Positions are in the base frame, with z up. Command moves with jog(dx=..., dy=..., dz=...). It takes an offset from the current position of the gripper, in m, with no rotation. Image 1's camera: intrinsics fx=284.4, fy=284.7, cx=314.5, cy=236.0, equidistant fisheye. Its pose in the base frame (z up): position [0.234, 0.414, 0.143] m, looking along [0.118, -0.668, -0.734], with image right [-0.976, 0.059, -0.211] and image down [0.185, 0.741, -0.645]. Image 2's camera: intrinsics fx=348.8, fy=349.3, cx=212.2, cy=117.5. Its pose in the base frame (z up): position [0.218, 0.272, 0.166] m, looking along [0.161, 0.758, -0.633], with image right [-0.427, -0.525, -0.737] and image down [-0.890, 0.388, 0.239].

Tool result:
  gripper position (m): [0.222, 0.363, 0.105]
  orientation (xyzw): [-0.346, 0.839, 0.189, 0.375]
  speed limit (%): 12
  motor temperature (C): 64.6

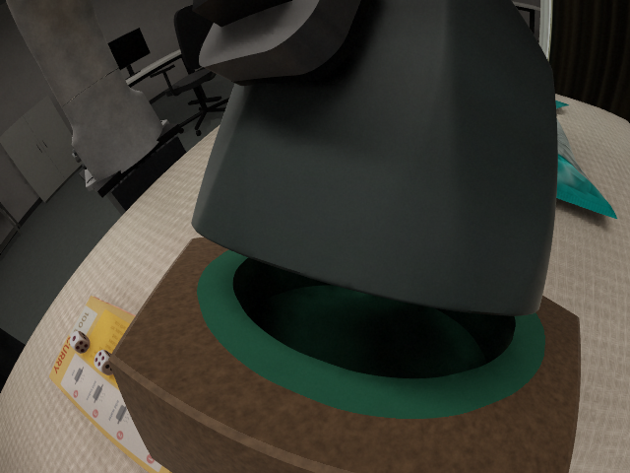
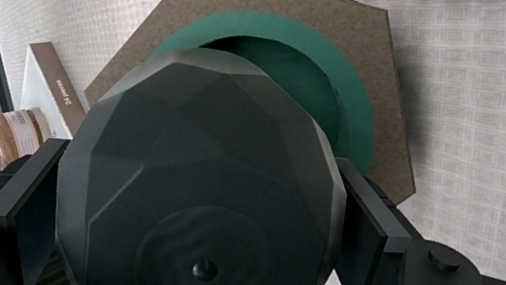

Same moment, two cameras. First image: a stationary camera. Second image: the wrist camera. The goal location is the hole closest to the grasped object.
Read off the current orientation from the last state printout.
[-0.346, 0.839, 0.189, 0.375]
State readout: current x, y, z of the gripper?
[0.222, 0.363, 0.105]
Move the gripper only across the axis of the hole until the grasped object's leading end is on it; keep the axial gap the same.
jog(dx=-0.006, dy=-0.010, dz=-0.009)
